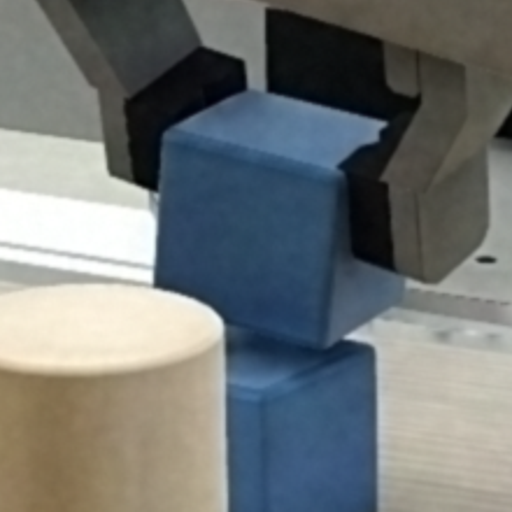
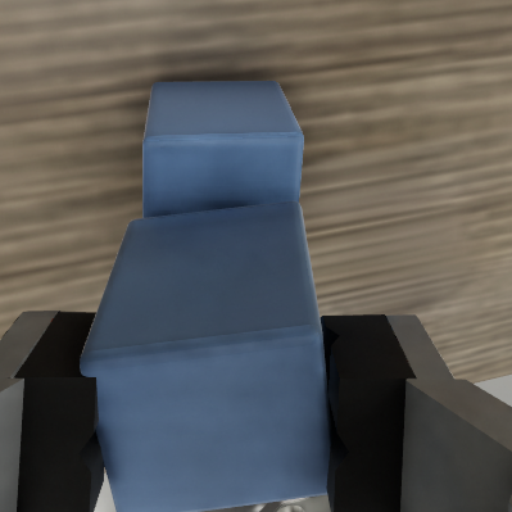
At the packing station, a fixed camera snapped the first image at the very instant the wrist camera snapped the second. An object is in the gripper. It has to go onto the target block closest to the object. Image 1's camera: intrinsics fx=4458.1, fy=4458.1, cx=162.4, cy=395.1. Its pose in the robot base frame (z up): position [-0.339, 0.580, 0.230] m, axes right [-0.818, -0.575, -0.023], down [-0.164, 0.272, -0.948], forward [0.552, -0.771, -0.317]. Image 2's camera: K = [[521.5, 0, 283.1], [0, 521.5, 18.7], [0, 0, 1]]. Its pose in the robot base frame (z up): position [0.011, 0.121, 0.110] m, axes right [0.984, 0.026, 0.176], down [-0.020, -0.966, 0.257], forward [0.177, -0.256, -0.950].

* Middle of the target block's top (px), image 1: (243, 350)
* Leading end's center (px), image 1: (278, 304)
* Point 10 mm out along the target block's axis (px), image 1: (241, 286)
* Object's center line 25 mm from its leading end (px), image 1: (294, 145)
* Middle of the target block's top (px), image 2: (223, 211)
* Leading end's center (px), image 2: (224, 274)
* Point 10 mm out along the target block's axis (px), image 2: (227, 249)
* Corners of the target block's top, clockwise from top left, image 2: (140, 139), (306, 134), (295, 274), (142, 287)
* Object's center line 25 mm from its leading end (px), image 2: (213, 417)
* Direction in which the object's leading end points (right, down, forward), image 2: [-0.05, -0.27, 0.96]
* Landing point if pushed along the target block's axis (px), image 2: (222, 255)
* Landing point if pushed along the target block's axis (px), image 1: (278, 334)
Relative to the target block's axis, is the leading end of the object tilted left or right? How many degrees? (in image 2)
Right, 7 degrees
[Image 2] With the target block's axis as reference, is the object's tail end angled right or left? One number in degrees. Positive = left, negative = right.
+7
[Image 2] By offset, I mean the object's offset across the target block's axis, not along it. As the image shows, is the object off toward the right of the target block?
No
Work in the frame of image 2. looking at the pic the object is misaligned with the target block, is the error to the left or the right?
to the left
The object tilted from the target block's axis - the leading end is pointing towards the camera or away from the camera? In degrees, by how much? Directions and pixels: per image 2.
0 degrees
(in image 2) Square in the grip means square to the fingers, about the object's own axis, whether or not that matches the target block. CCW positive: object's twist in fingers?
+9°
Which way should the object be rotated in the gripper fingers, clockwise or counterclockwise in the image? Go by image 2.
Clockwise
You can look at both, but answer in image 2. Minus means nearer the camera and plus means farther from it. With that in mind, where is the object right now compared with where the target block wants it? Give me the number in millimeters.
+9.2 mm
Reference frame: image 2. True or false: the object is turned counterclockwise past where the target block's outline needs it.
True
